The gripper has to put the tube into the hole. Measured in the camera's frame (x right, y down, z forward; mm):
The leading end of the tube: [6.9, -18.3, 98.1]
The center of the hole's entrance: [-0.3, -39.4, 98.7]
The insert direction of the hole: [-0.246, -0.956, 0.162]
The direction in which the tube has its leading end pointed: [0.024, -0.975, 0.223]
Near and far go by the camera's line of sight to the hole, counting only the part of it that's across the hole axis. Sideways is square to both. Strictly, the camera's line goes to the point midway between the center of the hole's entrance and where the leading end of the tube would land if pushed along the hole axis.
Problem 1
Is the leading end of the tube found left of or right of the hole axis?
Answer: right

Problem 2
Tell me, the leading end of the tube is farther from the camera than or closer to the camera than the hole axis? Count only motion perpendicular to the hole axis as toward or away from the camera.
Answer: farther

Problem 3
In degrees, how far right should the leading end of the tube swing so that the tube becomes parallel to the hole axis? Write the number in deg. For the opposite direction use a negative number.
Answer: -15

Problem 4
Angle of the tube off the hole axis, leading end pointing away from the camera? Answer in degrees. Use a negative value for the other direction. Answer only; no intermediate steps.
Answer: 6
